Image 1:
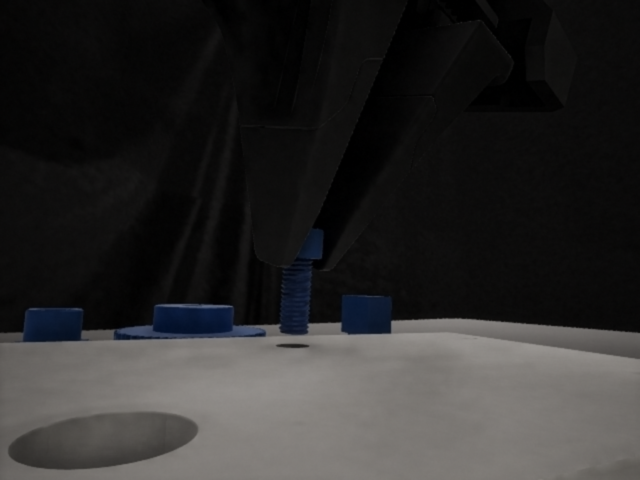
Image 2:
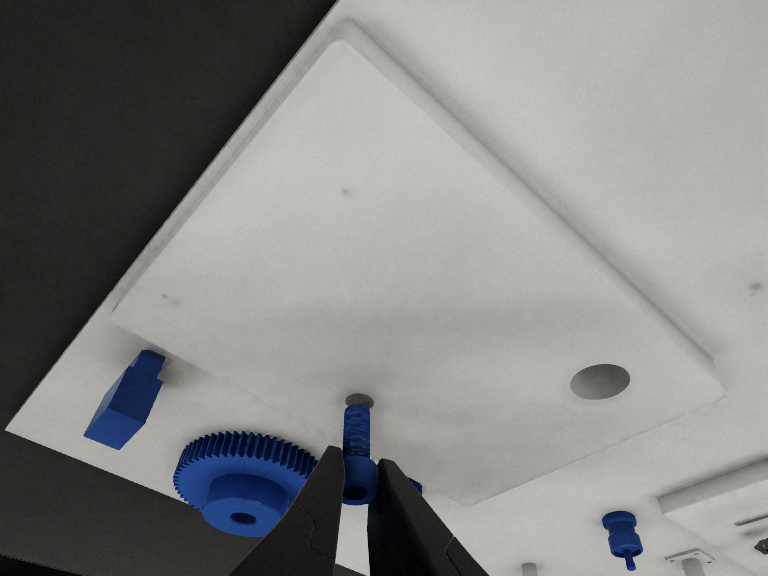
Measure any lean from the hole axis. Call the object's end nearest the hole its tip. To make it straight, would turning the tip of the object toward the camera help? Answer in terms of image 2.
Yes
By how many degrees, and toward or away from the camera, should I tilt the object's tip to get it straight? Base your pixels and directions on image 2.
5 degrees, toward the camera.
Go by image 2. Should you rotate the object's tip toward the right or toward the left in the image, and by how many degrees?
Toward the right, 4°
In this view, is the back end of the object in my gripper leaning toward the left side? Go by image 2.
No
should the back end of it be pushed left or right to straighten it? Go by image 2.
left
